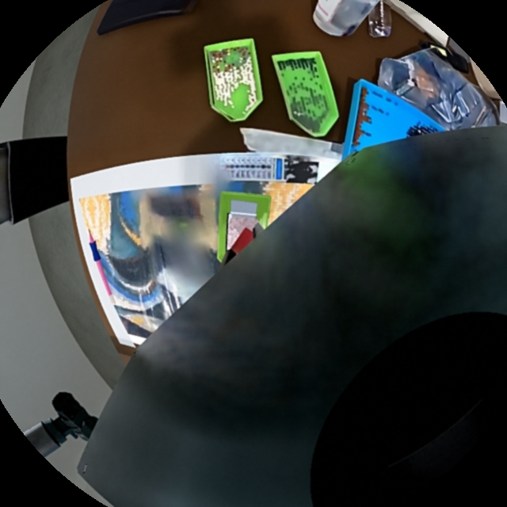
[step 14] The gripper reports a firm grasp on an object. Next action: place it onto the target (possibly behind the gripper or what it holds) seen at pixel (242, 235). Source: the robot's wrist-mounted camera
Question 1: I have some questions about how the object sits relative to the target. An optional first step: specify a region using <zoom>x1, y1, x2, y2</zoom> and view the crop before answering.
<zoom>200, 180, 300, 280</zoom>
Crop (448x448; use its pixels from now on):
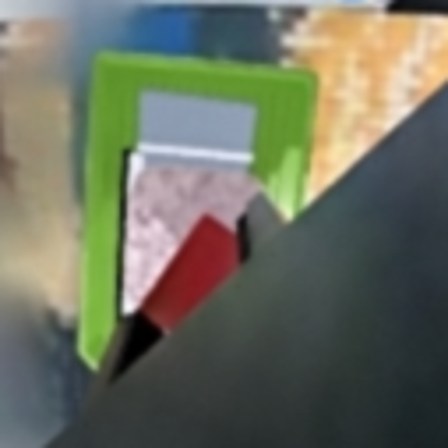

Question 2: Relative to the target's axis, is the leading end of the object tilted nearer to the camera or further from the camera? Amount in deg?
6.1 degrees further

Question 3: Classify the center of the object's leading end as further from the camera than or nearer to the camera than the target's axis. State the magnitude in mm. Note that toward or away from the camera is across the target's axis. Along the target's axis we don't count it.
5.9 mm nearer

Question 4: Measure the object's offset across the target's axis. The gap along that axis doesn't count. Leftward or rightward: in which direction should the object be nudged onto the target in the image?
Leftward

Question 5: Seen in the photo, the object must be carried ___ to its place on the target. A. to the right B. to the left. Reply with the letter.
B

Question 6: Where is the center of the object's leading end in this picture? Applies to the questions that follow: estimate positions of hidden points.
[222, 296]

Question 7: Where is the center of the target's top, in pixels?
[192, 251]

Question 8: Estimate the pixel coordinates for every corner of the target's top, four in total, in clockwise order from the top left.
[133, 174], [263, 187], [248, 325], [126, 312]

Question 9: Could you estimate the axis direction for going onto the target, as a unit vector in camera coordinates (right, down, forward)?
[0.05, -0.43, 0.90]

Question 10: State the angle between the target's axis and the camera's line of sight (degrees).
21.2

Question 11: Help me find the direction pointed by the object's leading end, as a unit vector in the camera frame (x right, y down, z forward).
[-0.02, -0.34, 0.94]

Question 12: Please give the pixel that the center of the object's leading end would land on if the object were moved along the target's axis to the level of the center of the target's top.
[233, 235]

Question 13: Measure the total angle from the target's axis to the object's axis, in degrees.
6.8
